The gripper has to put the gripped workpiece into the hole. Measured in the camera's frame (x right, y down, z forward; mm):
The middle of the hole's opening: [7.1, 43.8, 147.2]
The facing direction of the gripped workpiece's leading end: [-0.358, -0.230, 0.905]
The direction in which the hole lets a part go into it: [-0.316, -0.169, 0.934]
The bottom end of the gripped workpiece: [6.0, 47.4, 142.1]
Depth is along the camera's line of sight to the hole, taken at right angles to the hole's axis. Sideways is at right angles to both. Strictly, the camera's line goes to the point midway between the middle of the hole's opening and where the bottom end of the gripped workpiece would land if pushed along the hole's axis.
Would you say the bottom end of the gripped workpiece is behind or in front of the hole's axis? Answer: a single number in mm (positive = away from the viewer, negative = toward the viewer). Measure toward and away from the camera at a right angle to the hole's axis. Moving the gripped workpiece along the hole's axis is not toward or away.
0.6
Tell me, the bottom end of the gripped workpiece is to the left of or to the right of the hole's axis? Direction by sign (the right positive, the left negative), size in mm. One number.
-3.8
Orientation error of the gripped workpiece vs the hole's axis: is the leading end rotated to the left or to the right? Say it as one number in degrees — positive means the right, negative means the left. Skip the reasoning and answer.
0.0
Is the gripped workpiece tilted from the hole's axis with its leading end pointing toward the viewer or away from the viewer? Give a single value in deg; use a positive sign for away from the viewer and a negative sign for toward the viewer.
-4.5
